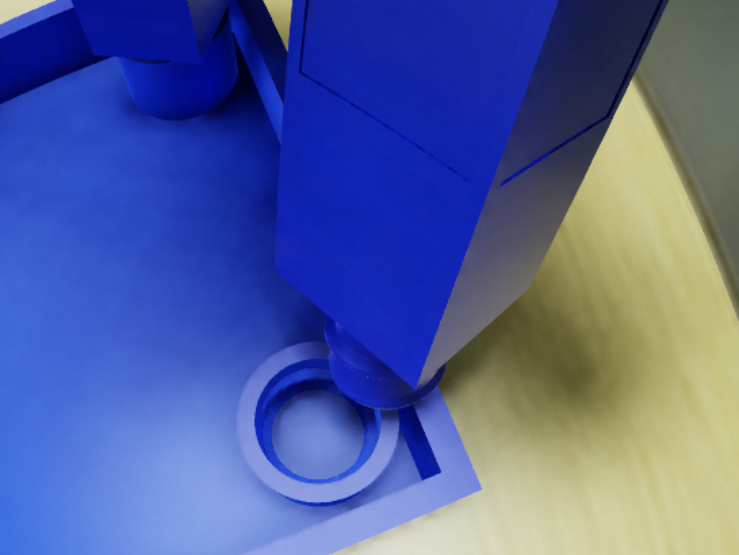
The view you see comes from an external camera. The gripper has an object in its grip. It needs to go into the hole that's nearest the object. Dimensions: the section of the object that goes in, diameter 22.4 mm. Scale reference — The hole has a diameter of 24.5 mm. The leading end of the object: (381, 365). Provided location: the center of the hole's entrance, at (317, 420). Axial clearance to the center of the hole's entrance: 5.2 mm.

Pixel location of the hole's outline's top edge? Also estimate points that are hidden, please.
(319, 358)
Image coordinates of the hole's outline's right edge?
(381, 421)
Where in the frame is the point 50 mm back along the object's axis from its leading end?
(440, 155)
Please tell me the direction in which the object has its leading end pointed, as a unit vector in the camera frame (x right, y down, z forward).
[-0.17, 0.50, 0.85]
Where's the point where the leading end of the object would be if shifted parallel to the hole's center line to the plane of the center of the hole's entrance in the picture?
(379, 372)
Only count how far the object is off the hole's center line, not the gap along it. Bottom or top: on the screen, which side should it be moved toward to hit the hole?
bottom
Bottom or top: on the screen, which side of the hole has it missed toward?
top
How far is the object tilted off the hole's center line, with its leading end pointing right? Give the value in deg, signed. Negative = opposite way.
-4
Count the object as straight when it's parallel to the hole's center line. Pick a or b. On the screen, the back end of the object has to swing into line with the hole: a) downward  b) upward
a
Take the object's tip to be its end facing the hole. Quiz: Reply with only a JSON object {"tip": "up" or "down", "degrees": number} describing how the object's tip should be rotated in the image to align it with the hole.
{"tip": "up", "degrees": 20}
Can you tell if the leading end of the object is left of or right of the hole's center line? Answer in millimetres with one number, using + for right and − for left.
+11.9
